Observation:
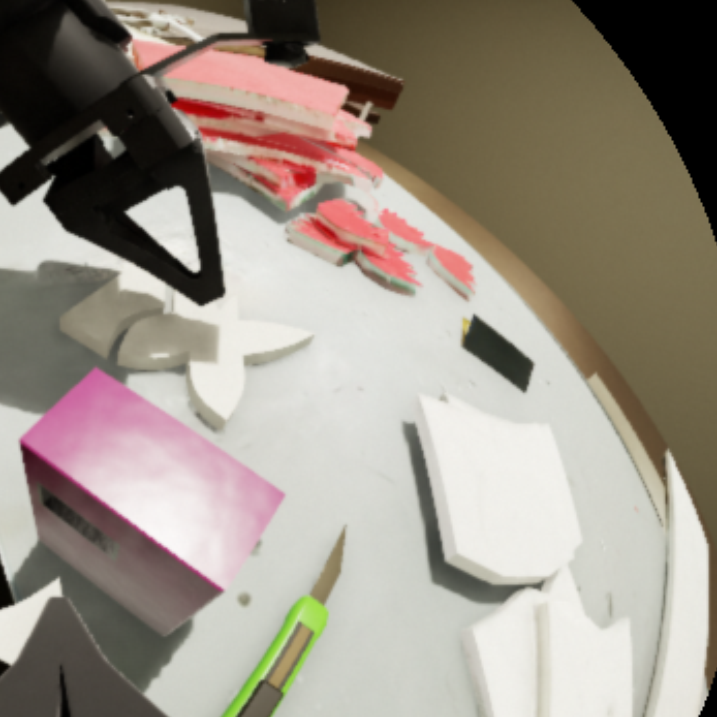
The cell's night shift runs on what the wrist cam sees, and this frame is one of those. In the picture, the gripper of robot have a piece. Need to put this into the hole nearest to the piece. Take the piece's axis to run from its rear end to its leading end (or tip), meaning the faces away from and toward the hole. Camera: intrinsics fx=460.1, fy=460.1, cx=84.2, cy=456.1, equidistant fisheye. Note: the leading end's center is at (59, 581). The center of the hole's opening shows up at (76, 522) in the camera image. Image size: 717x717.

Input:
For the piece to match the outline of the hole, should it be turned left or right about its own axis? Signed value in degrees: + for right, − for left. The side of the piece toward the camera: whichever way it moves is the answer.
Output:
-3
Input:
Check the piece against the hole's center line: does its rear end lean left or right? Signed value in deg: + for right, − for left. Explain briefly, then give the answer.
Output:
Leading end at (59, 581)
10 mm back along its center line: (42, 613)
If it were straight, that would be at (35, 608)
The difference has a component of 8.7 px right
At about 3.78 px/mm, that's 8.7 / 3.78 = 2.3 mm
Its rear end leans asin(2.3 / 10) = 13° that way, so its leading end points left
So: 13
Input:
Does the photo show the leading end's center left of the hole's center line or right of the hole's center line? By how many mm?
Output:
right, 7.3 mm
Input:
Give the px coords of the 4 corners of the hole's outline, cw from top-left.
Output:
(40, 484), (115, 542), (111, 557), (43, 504)
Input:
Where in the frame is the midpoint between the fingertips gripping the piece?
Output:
(58, 615)
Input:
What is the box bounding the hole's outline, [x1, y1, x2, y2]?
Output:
[40, 484, 115, 557]
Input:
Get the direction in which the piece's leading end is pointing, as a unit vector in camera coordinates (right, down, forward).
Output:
[0.43, -0.77, 0.46]
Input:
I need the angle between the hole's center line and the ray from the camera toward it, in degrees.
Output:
73°
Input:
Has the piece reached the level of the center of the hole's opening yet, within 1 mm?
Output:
no
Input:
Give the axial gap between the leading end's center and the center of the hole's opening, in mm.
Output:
15.4 mm
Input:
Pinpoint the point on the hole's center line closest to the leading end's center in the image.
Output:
(39, 562)
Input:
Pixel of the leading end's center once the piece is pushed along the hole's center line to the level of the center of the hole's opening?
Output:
(95, 540)
